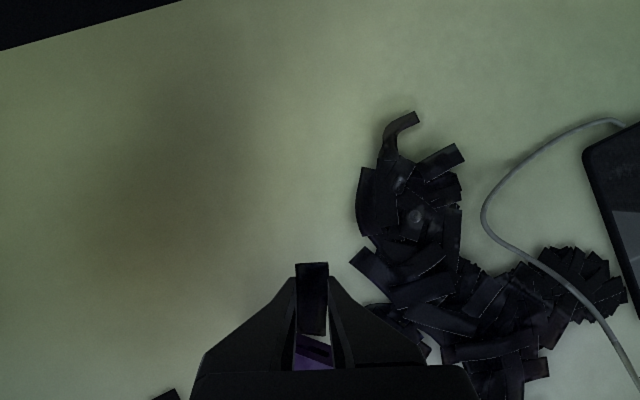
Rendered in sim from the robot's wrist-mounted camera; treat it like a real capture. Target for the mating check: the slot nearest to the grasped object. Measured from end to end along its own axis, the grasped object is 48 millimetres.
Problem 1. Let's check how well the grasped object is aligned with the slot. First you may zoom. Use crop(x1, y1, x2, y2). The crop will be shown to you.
crop(270, 230, 420, 380)
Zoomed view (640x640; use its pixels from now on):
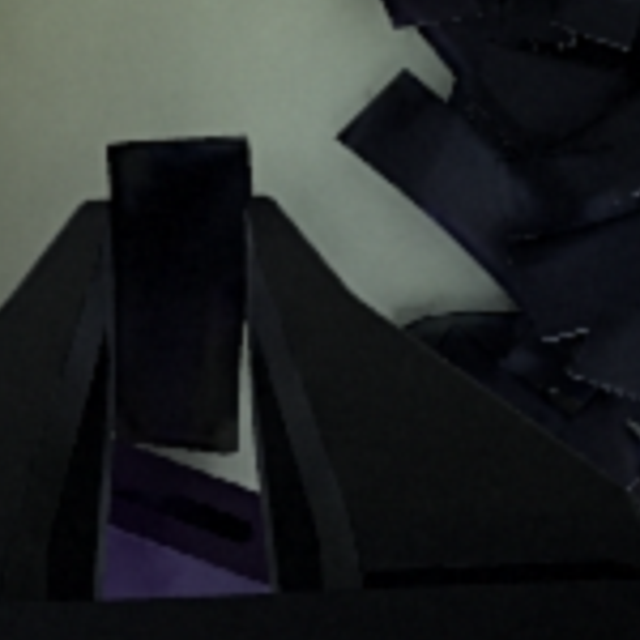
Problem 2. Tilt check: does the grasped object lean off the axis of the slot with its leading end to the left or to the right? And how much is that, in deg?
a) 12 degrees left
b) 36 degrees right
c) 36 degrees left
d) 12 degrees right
d
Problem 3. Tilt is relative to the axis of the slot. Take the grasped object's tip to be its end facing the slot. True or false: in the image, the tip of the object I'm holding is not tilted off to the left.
True
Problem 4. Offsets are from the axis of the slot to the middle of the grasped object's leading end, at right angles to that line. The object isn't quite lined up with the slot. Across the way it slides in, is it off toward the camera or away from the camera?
away
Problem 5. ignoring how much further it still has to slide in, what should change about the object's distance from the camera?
make it closer
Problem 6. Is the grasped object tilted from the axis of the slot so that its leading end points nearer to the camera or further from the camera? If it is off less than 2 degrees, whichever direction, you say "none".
Further
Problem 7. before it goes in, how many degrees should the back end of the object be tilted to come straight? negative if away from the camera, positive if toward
-9°
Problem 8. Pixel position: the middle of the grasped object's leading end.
(175, 447)
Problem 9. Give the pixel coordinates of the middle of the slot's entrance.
(183, 508)
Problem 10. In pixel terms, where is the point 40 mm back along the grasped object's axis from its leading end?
(187, 196)
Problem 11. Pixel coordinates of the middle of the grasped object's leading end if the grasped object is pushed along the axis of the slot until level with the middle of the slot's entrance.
(169, 464)
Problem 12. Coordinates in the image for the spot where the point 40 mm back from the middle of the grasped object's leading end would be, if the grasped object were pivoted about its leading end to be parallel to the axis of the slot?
(275, 189)
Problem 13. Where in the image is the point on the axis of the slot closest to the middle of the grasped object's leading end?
(190, 491)
